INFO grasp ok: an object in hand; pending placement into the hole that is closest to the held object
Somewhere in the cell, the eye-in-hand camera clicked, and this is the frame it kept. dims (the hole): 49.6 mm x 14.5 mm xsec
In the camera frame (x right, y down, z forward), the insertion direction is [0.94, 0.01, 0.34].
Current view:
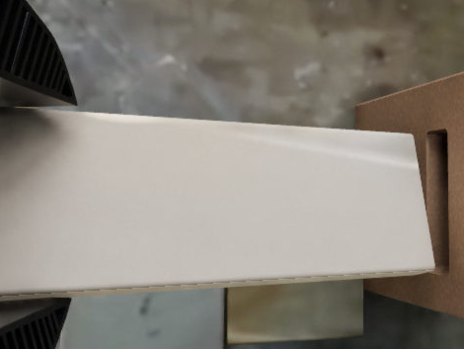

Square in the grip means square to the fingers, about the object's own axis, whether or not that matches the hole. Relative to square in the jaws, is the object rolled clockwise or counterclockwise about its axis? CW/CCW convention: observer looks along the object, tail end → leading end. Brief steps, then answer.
Across its leading end, its midline runs from (402, 138) to (424, 273)
Square in the fingers, that would run from (413, 134) to (412, 273)
So it's rolled about 15° counterclockwise
=> counterclockwise
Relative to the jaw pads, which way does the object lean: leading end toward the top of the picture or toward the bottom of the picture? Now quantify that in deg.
0°
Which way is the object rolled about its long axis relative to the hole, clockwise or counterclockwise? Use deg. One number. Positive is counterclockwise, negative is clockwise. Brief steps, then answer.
Across its leading end, its midline runs from (402, 138) to (424, 273)
Matched to the hole, that would run from (412, 134) to (413, 273)
So it's rolled about 14° counterclockwise
=> +14
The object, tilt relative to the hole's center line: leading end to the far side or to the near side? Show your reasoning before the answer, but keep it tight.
If it were straight, the object would be seen about 61° from end-on
It's seen about 51° from end-on
Its tail end leans 61 - 51 = 10° to the near side, so its leading end points to the far side
=> far side
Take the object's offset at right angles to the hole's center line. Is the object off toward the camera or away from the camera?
away from the camera
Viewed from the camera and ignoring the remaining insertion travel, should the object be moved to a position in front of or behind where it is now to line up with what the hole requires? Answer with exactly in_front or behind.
in_front
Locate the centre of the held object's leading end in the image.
(413, 203)
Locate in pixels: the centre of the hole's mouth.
(437, 201)
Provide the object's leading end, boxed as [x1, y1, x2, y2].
[391, 132, 436, 275]
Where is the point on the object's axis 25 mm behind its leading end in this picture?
(352, 203)
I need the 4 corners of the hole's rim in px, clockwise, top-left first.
(425, 132), (447, 128), (449, 276), (427, 272)
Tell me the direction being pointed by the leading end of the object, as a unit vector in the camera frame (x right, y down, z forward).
[0.86, 0.03, 0.51]
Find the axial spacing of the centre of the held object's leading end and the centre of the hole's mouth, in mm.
8.4
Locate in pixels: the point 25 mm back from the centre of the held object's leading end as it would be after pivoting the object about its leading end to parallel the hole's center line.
(345, 204)
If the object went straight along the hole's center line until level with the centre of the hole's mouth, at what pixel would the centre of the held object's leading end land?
(434, 203)
